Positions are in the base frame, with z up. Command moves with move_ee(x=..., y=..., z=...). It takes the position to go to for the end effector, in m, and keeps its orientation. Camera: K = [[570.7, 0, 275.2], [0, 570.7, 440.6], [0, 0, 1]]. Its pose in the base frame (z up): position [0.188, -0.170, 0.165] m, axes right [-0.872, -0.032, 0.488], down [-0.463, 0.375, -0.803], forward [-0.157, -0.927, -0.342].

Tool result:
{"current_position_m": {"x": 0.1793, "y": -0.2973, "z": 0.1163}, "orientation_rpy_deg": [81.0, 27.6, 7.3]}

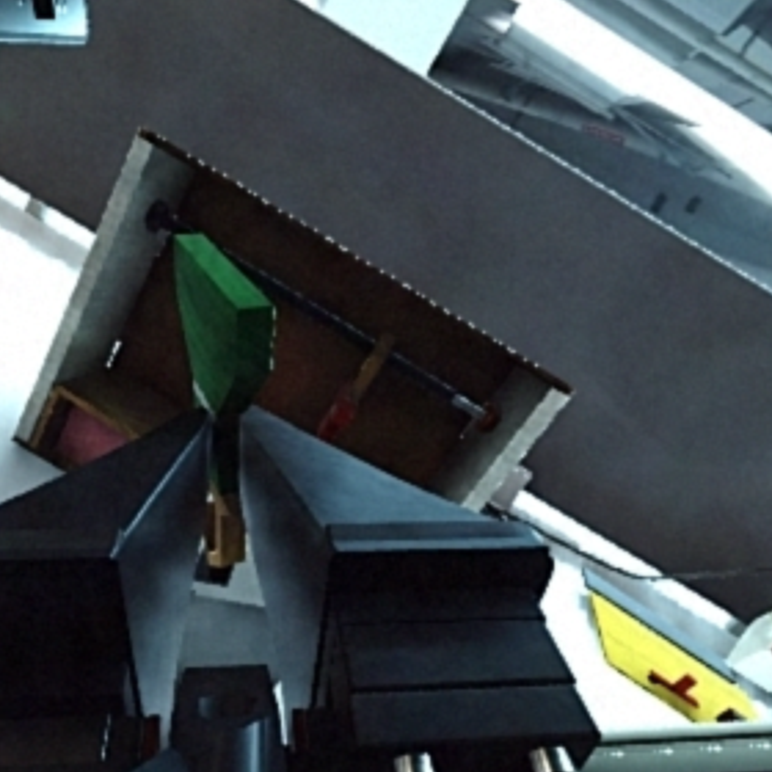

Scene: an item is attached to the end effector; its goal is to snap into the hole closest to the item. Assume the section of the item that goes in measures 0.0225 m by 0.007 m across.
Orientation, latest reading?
[81.0, 27.6, 7.3]
